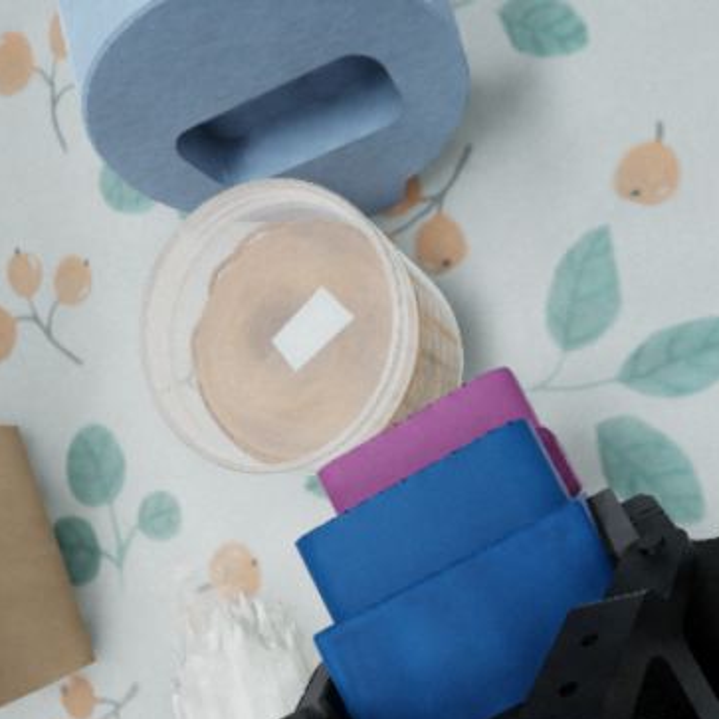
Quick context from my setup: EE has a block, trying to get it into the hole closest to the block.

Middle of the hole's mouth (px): x=292, y=127
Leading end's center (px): x=416, y=423
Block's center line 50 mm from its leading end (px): x=501, y=589
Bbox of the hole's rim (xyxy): [175, 54, 403, 186]
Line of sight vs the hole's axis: 56 deg
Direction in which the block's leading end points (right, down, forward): [-0.46, -0.89, 0.09]
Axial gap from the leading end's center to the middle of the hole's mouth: 91.8 mm
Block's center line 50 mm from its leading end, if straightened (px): x=463, y=603

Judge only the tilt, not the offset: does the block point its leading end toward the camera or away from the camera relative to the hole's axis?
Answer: Away

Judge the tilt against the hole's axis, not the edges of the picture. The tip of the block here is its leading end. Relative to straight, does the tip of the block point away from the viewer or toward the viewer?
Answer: away

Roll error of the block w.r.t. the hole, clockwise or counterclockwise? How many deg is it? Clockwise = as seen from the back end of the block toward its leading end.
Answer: Clockwise, 3 deg

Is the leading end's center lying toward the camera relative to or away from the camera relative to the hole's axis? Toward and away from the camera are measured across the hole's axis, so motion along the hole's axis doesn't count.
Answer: Toward

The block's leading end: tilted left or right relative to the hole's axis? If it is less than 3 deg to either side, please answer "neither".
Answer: Left
